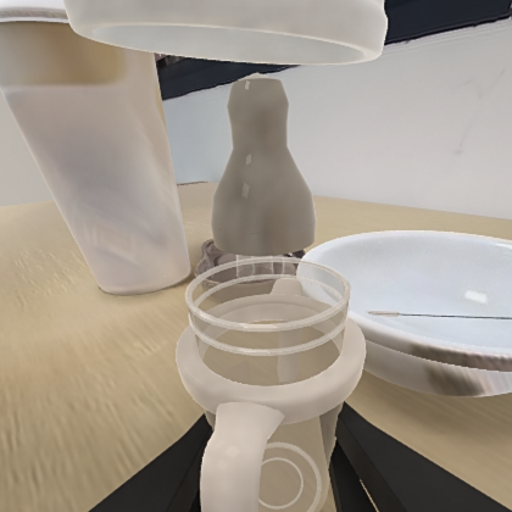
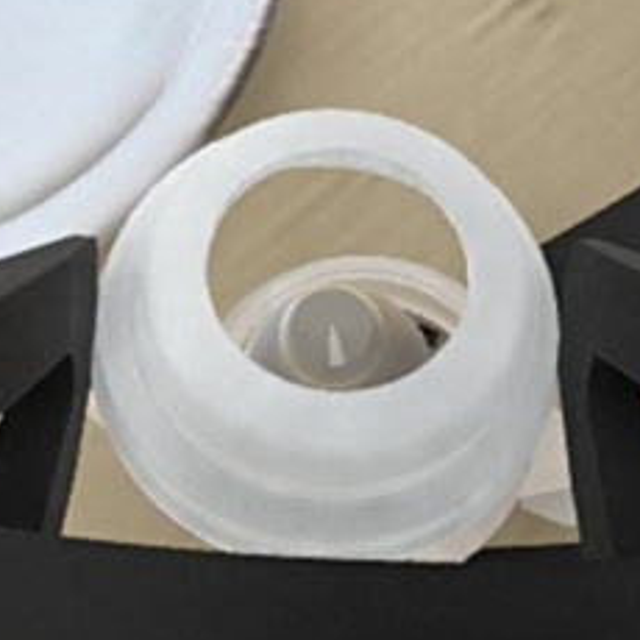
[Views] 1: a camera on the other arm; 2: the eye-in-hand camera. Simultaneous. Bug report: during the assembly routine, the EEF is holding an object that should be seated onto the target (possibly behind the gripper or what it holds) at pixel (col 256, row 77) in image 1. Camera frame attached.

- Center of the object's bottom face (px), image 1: (235, 51)
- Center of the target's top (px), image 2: (331, 324)
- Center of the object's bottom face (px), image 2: (324, 346)
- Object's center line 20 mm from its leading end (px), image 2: (337, 280)
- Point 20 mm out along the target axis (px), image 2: (324, 271)
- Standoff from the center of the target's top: 3.7 mm
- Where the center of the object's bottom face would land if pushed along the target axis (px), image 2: (325, 354)
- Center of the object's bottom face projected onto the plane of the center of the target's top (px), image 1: (237, 79)

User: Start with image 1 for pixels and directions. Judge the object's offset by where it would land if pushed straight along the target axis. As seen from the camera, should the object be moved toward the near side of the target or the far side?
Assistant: near

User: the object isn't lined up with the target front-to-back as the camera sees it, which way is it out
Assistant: back, away from the camera

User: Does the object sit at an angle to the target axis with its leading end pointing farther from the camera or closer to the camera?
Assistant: Farther

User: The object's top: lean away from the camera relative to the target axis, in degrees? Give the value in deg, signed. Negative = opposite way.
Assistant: -6

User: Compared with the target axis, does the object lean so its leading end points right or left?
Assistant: Left

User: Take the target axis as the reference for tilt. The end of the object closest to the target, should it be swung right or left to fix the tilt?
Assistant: It should be swung right.

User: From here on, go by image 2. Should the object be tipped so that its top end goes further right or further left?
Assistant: left

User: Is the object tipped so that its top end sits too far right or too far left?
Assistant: right
